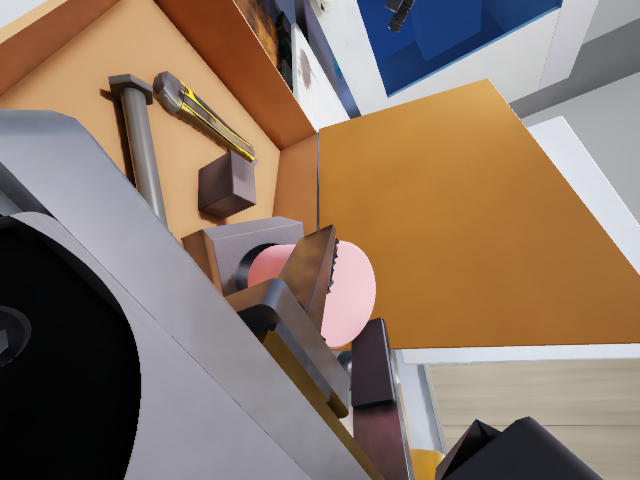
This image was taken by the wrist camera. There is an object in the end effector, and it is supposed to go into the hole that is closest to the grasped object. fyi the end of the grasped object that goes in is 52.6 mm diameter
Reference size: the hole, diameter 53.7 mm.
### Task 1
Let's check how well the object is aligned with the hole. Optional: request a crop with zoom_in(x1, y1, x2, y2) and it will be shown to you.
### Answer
zoom_in(190, 220, 350, 380)
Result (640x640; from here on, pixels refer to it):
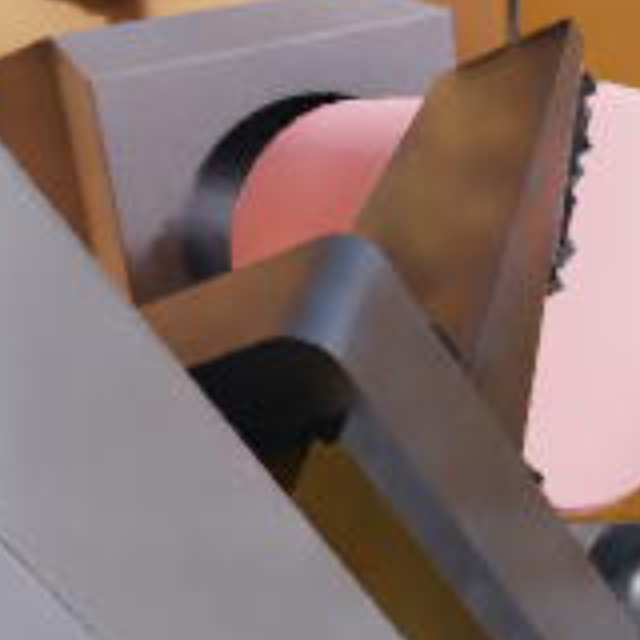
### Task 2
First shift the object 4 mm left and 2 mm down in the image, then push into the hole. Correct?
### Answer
No. Swing the object's tail end 4° left and 11° down in the image, pivoting on its leading end. Then make that move, and guide it straight in.
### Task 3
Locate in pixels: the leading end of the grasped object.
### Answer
(361, 232)
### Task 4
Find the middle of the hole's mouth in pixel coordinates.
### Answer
(313, 218)
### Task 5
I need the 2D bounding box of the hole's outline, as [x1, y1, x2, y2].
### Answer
[180, 92, 429, 341]
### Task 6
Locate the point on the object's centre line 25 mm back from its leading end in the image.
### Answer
(426, 249)
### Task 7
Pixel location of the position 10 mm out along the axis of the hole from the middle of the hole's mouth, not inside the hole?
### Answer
(331, 234)
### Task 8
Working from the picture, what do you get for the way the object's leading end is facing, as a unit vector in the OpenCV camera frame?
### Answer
[-0.59, 0.01, 0.81]
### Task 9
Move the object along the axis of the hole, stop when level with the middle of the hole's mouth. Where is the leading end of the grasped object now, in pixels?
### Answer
(330, 207)
